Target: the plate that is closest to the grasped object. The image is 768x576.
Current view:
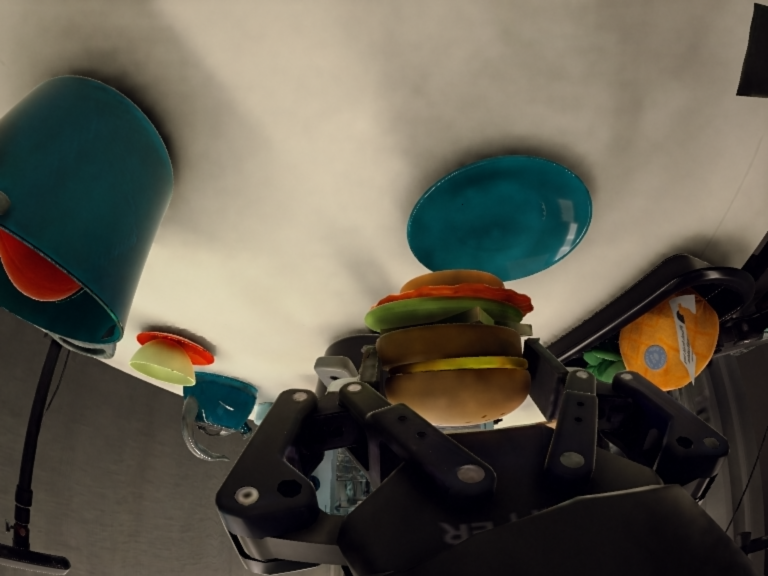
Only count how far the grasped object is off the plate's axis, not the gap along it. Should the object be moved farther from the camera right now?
No
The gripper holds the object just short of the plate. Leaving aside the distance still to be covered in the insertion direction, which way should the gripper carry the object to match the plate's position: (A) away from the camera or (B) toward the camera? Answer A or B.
B
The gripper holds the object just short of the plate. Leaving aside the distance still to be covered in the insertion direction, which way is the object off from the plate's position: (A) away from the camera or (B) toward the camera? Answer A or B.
A
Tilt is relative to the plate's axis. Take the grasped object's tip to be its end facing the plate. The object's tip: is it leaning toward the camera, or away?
toward
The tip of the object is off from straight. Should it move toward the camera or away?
away
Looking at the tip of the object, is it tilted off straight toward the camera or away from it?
Toward
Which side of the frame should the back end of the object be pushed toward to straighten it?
Right
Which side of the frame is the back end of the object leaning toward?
Left
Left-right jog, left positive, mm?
-29.6 mm
